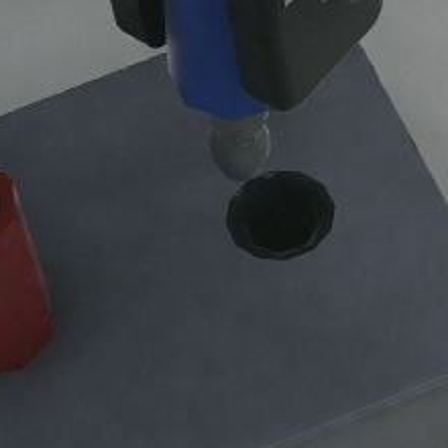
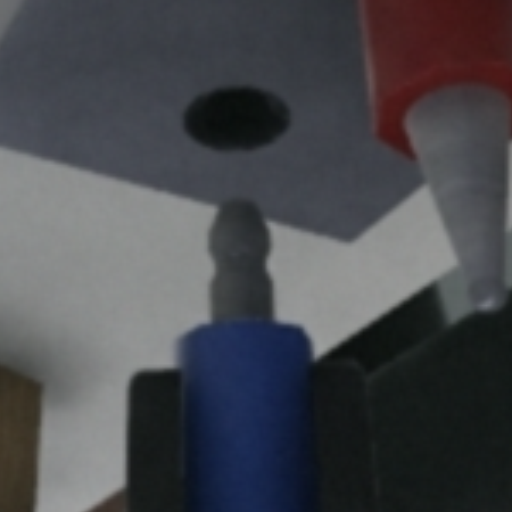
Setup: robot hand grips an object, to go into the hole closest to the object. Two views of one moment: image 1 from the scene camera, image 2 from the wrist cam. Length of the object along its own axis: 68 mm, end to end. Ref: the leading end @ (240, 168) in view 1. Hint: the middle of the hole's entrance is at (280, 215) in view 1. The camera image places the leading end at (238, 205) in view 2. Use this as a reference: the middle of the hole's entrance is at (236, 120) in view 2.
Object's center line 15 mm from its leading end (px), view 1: (236, 90)
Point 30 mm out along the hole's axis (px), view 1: (254, 82)
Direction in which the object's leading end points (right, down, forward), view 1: [0.00, 0.62, 0.79]
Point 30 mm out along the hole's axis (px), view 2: (244, 309)
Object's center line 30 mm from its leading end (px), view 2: (247, 437)
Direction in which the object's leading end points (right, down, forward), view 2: [-0.03, -0.92, 0.39]
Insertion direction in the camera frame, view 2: [-0.03, -0.86, 0.52]
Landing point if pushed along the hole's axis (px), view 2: (233, 94)
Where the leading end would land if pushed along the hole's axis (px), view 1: (256, 245)
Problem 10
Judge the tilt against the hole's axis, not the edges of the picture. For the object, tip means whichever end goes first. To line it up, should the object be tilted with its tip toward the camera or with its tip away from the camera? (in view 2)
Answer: Tilt it 8.3° with its tip away from the camera.
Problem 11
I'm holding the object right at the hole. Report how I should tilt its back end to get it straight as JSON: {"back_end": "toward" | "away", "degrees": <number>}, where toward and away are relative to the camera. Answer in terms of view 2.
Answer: {"back_end": "toward", "degrees": 8.3}
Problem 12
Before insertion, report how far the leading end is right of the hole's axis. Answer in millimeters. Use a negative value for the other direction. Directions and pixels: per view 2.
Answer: -0.3
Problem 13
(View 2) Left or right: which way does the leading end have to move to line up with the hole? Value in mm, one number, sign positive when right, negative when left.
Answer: +0.3
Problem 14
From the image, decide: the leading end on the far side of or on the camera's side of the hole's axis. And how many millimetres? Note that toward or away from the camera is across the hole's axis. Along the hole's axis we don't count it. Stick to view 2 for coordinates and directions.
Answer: Camera's side, 5.9 mm
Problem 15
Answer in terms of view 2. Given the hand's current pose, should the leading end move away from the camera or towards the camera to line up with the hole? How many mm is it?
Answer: Away, 5.9 mm
